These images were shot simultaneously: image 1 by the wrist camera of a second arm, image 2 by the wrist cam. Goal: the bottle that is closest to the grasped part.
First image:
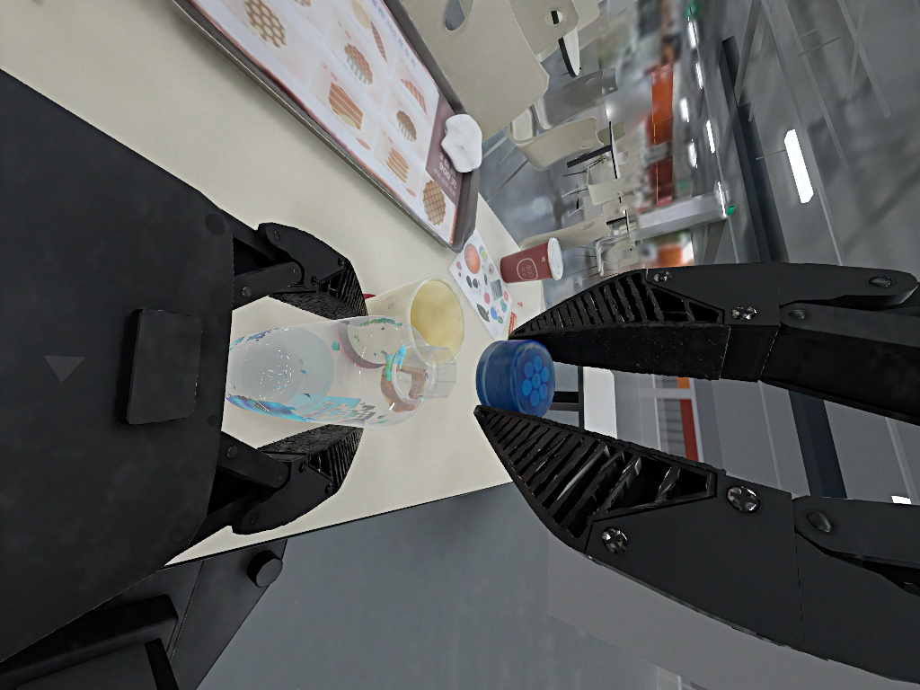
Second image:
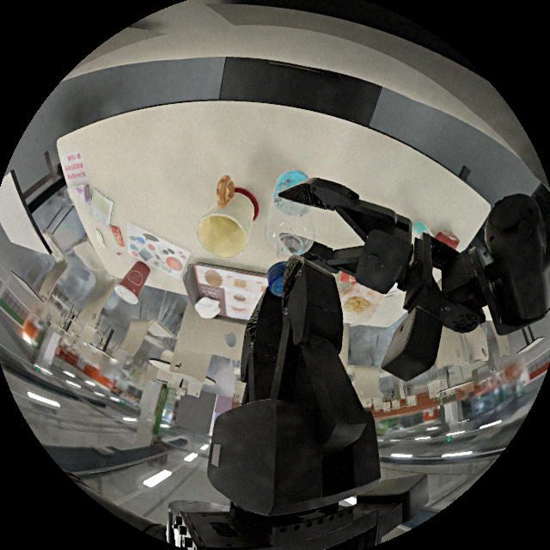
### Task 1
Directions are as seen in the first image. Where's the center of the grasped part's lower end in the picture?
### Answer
[501, 378]
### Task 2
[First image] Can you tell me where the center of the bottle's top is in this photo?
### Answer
[441, 372]
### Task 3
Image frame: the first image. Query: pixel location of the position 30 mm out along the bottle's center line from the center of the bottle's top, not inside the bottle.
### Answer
[499, 372]
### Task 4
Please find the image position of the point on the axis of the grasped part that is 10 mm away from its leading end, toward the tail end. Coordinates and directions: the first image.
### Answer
[521, 379]
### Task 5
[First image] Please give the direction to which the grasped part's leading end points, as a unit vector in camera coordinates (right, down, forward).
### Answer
[-0.67, 0.04, 0.74]
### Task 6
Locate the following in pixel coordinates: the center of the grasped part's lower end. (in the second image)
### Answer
[283, 273]
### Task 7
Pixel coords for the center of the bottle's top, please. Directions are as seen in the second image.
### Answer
[288, 255]
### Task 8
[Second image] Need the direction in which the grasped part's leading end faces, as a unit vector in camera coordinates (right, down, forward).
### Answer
[-0.11, -0.70, 0.71]
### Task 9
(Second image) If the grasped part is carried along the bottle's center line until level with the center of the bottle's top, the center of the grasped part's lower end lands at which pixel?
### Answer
[285, 253]
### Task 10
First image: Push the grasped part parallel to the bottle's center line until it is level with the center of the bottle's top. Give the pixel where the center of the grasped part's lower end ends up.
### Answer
[445, 377]
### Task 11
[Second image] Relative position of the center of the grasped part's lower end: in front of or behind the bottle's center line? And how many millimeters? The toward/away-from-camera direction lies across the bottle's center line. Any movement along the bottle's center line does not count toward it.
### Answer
In front, 2.2 mm
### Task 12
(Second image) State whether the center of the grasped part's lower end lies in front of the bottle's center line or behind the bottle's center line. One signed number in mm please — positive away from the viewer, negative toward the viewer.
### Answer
-2.2
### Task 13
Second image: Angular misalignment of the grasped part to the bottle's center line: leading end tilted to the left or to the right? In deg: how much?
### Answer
Left, 12°
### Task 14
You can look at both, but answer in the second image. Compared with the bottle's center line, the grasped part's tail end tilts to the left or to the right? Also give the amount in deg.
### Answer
Right, 12°
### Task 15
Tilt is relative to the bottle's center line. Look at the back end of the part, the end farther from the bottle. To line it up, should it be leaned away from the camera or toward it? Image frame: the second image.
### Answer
Away
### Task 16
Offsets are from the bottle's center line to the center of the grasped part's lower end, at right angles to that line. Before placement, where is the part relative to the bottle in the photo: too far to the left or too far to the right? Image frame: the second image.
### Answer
It's too far to the left.
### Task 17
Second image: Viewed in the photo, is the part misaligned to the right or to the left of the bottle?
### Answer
Left
